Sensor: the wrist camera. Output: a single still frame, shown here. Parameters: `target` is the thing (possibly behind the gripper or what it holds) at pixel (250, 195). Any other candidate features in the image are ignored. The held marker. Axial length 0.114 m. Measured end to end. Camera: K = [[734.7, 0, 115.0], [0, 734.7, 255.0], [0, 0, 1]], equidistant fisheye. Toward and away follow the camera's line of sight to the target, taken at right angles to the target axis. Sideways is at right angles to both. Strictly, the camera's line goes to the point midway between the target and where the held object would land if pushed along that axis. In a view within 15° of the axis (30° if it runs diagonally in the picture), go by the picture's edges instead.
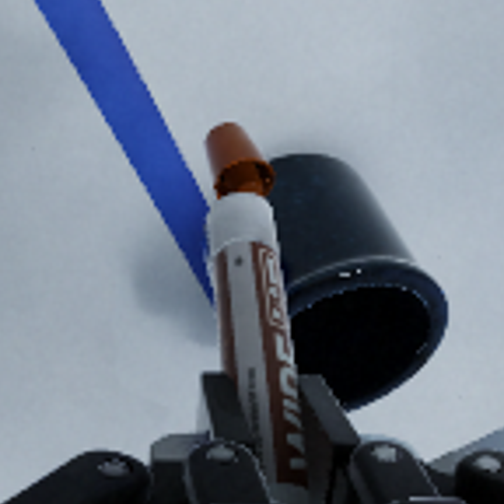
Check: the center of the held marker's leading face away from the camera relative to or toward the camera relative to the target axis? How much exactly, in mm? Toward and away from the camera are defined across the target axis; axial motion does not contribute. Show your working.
Leading end at [239, 215], target at [250, 195]
Gap along the axis ≈ 13.2 mm
Pushed straight on, it lands at [227, 186]
Its miss has a component of 17.2 px toward the camera
Scale that way ≈ 2.62 px/mm
Offset = 17.2 / 2.62 = 6.6 mm
Final answer: toward, 6.6 mm

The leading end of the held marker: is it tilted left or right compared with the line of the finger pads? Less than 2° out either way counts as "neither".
neither

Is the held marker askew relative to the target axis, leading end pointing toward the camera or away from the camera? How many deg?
toward, 4°

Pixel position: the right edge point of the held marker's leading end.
[271, 206]

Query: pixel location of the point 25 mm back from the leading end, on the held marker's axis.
[248, 287]

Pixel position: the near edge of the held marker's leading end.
[229, 193]

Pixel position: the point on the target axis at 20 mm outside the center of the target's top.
[269, 240]

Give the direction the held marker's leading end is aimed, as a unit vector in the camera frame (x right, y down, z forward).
[0.02, -0.77, 0.64]

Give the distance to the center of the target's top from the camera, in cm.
21.6 cm

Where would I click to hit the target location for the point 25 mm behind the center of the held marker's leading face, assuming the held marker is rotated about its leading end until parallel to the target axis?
[264, 278]
